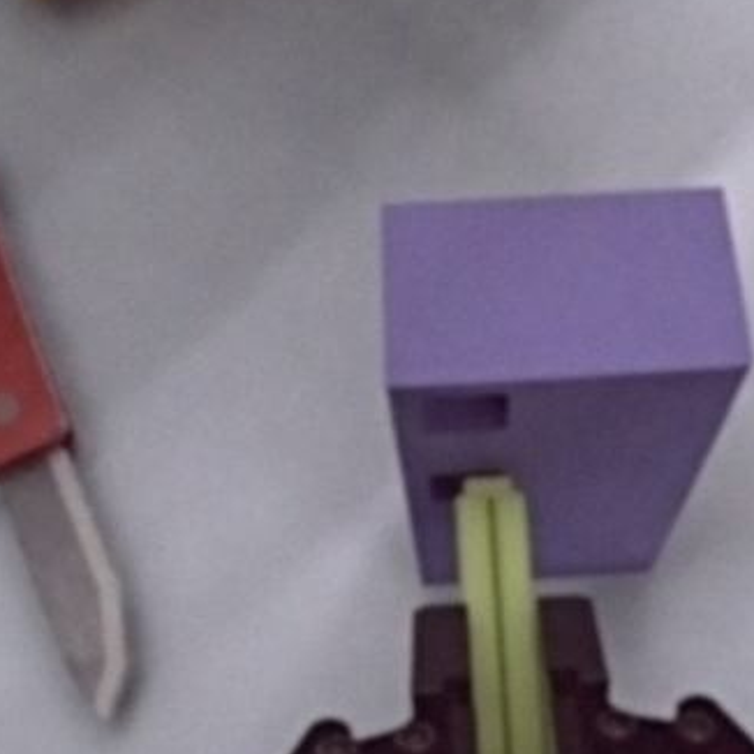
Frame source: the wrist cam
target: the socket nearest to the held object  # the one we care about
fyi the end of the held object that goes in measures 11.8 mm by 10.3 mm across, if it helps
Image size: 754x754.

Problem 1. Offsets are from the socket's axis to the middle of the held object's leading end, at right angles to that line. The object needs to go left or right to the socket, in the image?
Left
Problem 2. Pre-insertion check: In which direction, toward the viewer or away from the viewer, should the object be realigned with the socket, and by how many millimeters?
Away from the viewer, 6.7 mm
